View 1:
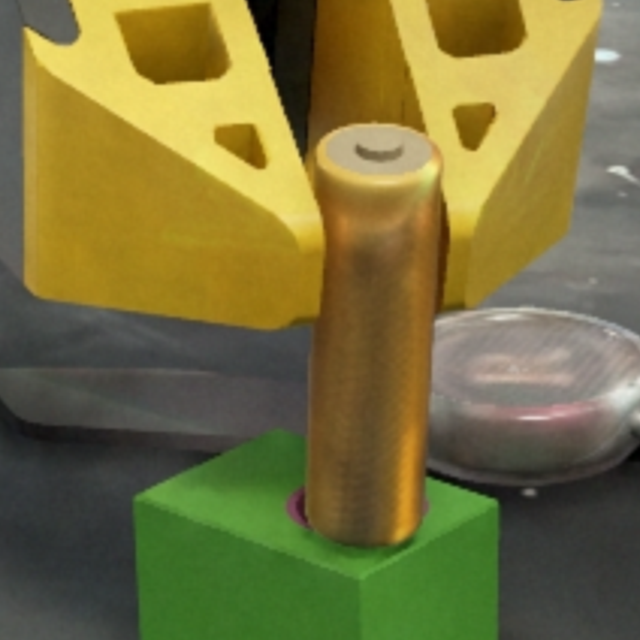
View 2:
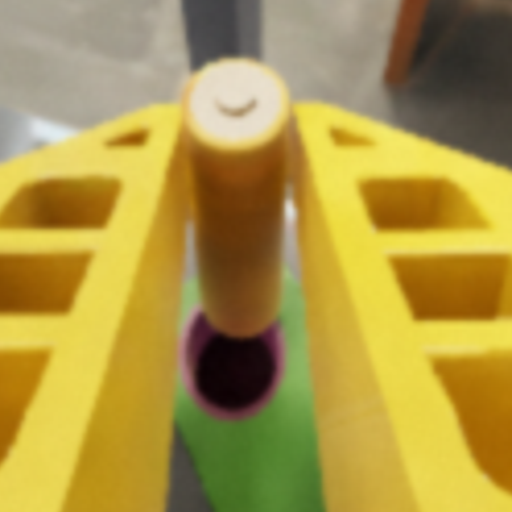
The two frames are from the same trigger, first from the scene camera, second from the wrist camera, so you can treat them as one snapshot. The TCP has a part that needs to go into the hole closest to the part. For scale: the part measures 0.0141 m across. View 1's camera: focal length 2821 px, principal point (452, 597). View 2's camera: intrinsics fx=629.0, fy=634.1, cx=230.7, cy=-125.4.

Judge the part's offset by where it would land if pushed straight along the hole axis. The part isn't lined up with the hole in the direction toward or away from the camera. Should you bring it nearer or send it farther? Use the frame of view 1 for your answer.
Farther

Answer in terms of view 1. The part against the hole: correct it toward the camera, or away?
away

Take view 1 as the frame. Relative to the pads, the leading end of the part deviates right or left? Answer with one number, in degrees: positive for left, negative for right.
0

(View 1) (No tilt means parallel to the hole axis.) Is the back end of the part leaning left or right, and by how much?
Right, 2°

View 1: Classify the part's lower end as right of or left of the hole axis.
Right

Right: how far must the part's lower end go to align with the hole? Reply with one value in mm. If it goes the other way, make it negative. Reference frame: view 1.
-1

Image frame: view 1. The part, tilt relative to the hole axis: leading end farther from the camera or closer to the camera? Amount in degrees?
Farther, 10°

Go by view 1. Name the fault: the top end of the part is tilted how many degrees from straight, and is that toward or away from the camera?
10 degrees toward the camera
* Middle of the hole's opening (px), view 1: (357, 505)
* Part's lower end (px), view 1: (364, 517)
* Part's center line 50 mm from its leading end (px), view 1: (379, 142)
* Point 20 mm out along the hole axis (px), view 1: (355, 353)
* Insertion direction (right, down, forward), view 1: [0.00, 0.89, 0.45]
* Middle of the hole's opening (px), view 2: (232, 349)
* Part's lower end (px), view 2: (240, 292)
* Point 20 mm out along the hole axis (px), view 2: (227, 314)
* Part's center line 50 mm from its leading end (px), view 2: (235, 93)
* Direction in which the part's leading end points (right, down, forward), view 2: [0.02, 0.85, 0.53]
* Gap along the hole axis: 2 mm
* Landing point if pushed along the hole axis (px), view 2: (241, 295)
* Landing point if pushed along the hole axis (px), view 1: (364, 532)

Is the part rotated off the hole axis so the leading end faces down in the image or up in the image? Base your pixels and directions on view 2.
Down

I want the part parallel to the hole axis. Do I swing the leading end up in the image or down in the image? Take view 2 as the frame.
Up
